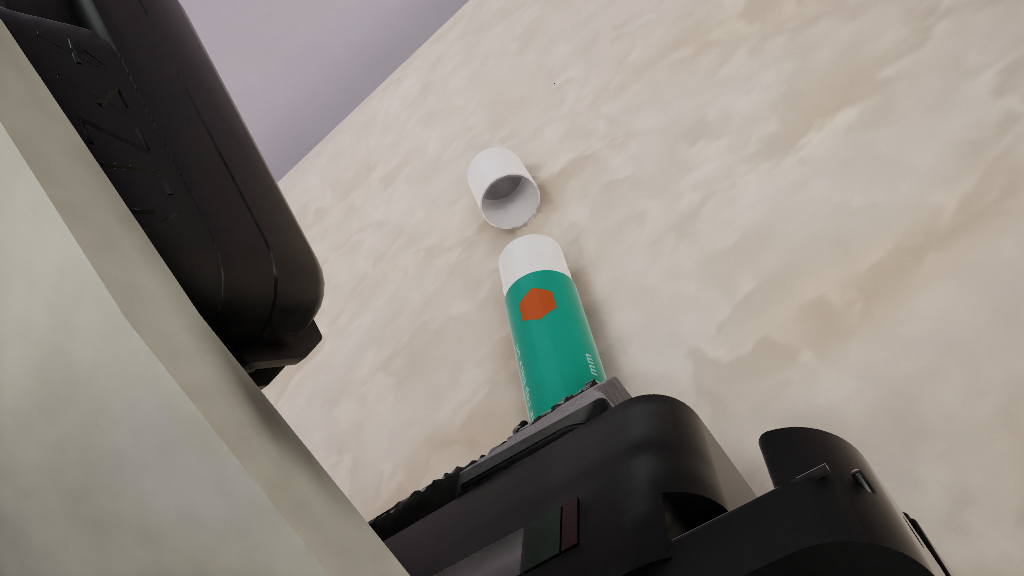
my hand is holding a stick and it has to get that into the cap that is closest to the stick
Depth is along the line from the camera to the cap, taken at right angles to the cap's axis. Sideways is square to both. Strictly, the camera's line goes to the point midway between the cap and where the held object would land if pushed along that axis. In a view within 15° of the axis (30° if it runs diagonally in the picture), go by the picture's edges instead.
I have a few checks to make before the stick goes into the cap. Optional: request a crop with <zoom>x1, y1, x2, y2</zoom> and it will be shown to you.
<zoom>380, 100, 710, 430</zoom>
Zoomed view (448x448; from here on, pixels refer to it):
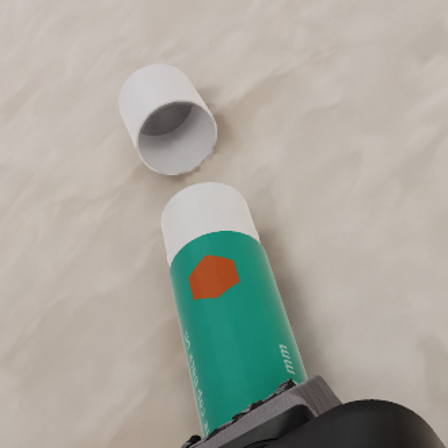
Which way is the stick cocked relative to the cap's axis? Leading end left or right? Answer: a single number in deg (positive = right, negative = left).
8.1
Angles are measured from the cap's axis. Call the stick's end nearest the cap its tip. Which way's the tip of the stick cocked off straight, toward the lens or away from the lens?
Toward
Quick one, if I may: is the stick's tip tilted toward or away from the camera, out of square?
Toward
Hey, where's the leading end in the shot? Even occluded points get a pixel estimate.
(204, 216)
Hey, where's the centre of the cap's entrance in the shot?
(176, 138)
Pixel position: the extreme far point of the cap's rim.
(192, 168)
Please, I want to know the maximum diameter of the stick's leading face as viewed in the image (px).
88 px
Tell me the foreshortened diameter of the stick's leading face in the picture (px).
67 px
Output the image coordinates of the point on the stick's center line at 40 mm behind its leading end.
(243, 362)
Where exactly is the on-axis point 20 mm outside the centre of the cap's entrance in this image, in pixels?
(199, 179)
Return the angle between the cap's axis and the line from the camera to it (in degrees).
30.1 degrees
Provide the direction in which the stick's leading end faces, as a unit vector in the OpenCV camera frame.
[-0.15, -0.66, 0.74]
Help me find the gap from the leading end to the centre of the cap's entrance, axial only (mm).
34.4 mm
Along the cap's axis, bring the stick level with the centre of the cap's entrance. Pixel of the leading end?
(164, 140)
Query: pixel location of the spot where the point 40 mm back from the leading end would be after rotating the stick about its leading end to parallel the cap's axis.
(267, 337)
